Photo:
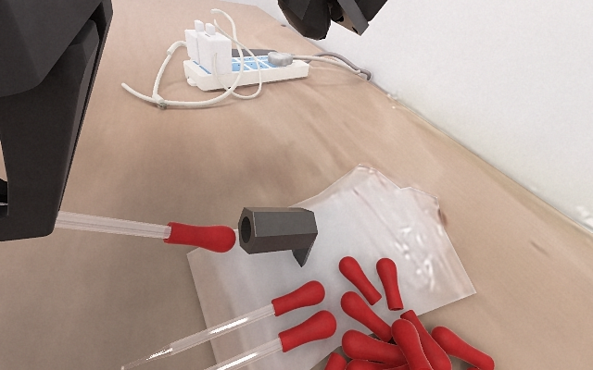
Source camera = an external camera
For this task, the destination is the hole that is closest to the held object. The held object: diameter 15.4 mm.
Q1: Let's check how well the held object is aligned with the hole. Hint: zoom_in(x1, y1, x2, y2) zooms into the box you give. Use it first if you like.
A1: zoom_in(100, 150, 260, 310)
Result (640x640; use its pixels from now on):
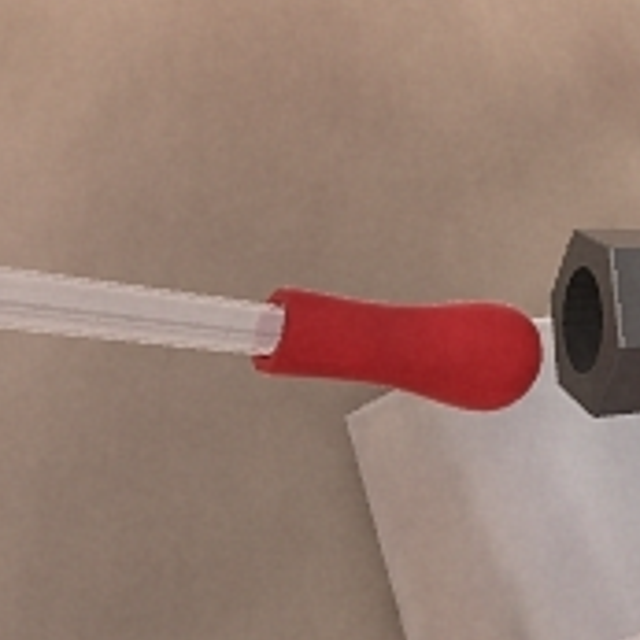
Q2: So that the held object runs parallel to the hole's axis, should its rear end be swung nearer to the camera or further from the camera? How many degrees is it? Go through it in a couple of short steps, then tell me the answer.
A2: If it were straight, the held object would be seen about 71° from end-on
It's seen about 56° from end-on
Its rear end leans 71 - 56 = 15° nearer to the camera, so its leading end points further from the camera
So: Further, 15°
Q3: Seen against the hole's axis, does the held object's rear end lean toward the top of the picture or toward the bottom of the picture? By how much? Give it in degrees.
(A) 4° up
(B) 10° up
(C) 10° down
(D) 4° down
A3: B
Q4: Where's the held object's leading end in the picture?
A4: [532, 361]
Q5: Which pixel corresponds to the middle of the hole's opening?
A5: [581, 319]
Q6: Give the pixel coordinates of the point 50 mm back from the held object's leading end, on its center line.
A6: [154, 315]
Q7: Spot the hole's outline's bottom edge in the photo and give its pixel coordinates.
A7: [582, 374]
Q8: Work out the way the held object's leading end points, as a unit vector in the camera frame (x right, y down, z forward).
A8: [0.65, 0.27, 0.71]
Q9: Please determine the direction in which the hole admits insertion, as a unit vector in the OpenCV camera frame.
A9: [0.83, 0.07, 0.56]
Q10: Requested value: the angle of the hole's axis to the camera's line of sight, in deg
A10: 68°
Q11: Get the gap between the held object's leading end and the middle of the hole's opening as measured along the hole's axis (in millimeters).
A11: 6.5 mm
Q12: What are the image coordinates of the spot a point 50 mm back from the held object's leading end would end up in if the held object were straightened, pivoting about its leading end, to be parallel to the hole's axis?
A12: [123, 390]
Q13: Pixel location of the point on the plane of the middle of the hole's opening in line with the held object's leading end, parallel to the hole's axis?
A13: [574, 358]
